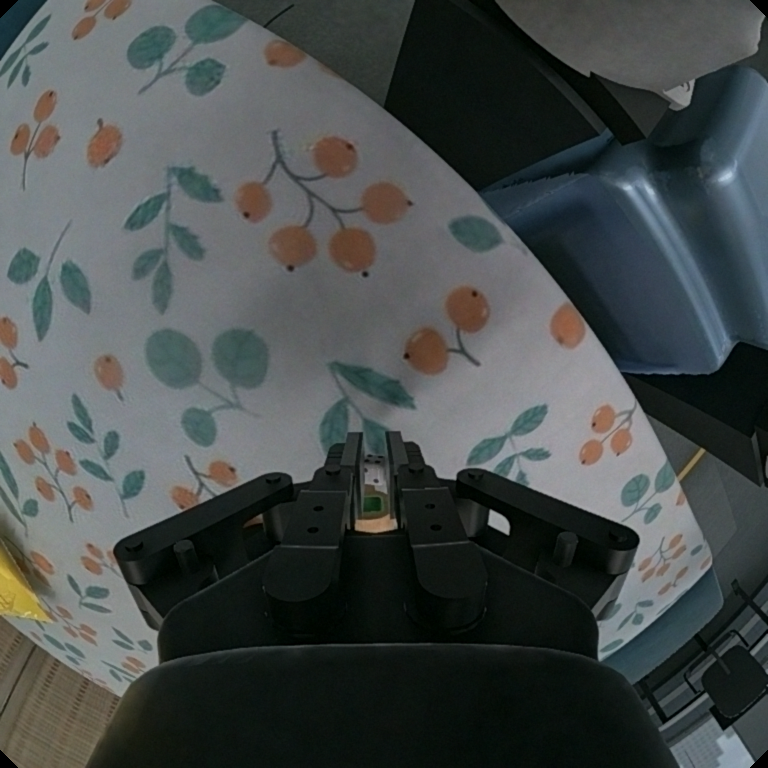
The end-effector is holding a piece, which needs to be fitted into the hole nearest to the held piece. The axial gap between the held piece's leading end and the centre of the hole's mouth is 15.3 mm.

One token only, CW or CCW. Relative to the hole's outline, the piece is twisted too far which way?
CW

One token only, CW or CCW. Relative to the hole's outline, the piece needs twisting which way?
CCW

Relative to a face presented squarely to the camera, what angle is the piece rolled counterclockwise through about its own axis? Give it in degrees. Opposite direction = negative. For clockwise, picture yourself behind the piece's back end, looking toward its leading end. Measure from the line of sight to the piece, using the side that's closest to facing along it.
-17

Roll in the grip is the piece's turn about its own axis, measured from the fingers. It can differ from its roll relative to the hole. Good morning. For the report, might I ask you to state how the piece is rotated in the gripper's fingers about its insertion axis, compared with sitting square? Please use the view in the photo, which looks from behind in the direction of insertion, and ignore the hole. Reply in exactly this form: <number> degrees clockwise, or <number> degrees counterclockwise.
16 degrees clockwise

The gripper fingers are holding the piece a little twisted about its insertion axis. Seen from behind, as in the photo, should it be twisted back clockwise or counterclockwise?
Counterclockwise

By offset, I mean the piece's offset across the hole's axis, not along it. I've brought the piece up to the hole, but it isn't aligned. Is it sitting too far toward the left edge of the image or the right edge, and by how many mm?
The right edge, 2.7 mm

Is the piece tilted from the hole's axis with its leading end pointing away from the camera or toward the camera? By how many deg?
2 degrees toward

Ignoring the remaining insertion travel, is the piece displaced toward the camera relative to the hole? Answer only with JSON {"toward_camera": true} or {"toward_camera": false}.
{"toward_camera": true}
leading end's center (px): (374,479)
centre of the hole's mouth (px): (369,504)
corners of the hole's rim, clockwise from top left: (356,497), (380,496), (382,510), (357,512)
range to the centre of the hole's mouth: 17.7 cm
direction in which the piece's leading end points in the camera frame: [0.02, 0.96, 0.29]
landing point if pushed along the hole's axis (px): (375,506)
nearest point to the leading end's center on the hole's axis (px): (368,477)
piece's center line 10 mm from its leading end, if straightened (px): (374,461)
